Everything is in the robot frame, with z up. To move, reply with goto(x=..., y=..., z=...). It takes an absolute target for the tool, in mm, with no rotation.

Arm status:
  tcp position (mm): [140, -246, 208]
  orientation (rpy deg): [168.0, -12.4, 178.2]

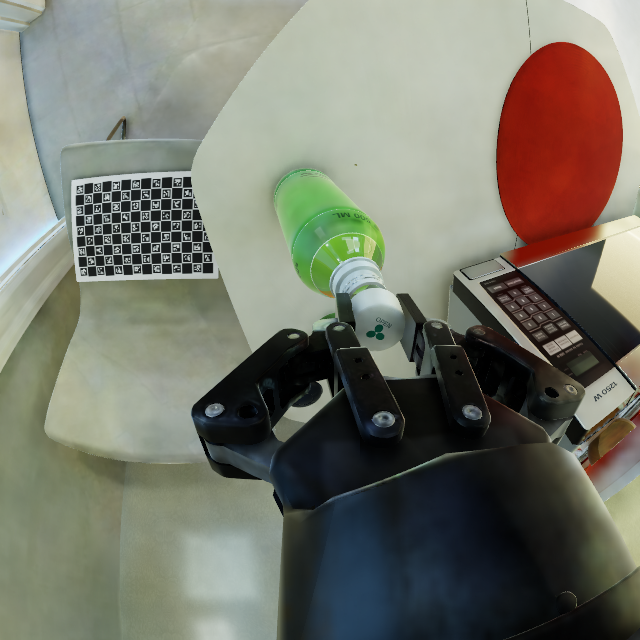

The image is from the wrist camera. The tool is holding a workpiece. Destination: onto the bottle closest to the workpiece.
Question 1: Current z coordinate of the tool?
208 mm

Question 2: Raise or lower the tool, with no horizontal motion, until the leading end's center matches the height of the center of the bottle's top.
goto(x=140, y=-246, z=202)

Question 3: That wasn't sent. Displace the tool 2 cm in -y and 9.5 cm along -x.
goto(x=45, y=-266, z=208)
